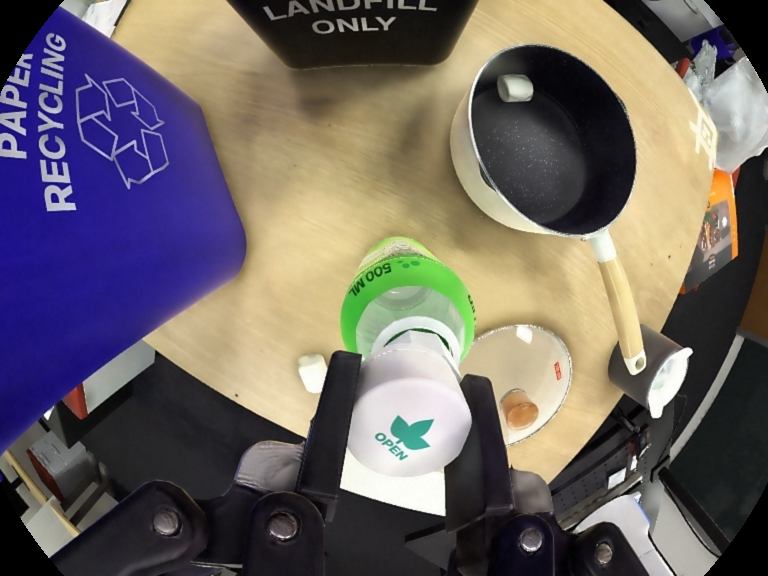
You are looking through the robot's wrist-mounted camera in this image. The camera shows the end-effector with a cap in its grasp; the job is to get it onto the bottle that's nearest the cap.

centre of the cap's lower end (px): [403, 391]
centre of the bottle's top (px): [421, 388]
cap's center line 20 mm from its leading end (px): [408, 433]
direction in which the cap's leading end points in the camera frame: [0.00, -0.17, 0.99]
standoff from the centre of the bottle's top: 2.9 mm
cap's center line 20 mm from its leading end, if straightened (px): [407, 437]
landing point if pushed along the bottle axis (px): [403, 385]
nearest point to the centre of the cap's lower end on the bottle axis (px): [422, 393]
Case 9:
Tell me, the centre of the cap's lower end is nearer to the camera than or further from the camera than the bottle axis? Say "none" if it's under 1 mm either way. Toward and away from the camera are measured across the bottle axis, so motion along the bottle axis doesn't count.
nearer
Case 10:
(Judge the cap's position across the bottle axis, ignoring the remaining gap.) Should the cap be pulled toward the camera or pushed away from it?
pushed
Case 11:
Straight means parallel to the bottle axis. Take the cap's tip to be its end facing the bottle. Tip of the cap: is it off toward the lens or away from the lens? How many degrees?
Away from the lens, 3.2°
